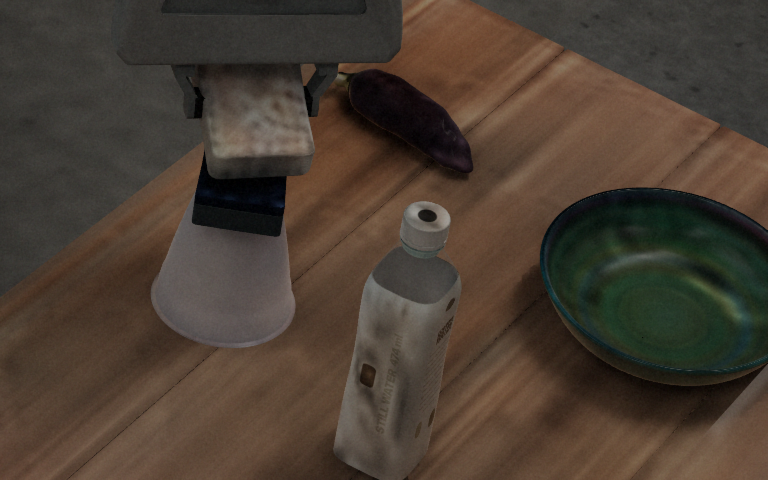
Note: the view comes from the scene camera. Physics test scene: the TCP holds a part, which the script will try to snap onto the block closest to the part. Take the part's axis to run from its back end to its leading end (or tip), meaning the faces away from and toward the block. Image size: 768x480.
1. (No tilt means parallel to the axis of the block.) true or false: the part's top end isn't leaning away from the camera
true
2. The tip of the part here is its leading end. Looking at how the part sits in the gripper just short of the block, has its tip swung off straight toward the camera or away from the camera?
Its tip has swung 14° away from the camera.
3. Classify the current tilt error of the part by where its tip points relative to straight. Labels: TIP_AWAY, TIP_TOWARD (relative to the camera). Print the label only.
TIP_AWAY
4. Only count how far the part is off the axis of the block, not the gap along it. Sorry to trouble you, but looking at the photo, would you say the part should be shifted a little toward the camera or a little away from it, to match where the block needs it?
toward
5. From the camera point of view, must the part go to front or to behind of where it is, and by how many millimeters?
To front, 18.0 mm
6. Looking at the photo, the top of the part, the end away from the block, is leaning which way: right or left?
right
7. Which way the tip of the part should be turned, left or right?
It should be turned to the right.
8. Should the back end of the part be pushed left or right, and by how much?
Left, 3°
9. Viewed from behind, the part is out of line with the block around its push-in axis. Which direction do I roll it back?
Clockwise
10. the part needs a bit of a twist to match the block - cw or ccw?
cw
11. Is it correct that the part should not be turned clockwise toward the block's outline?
No
